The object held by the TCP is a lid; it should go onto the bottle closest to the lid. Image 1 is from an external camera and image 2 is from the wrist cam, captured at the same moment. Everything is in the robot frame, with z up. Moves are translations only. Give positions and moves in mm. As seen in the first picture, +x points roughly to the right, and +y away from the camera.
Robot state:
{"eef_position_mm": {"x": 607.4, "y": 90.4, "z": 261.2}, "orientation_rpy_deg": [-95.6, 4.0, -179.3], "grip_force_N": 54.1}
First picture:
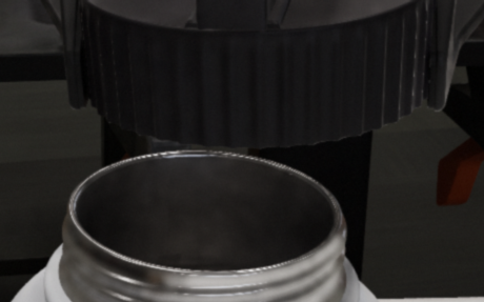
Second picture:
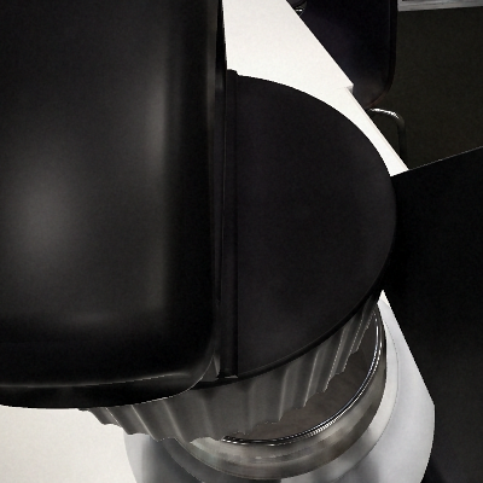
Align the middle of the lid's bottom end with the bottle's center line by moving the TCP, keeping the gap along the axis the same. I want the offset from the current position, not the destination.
{"x": -9.6, "y": -1.4, "z": 0.0}
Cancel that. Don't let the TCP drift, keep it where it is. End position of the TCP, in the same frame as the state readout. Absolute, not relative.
{"x": 607.4, "y": 90.4, "z": 261.2}
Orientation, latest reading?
[-95.6, 4.0, -179.3]
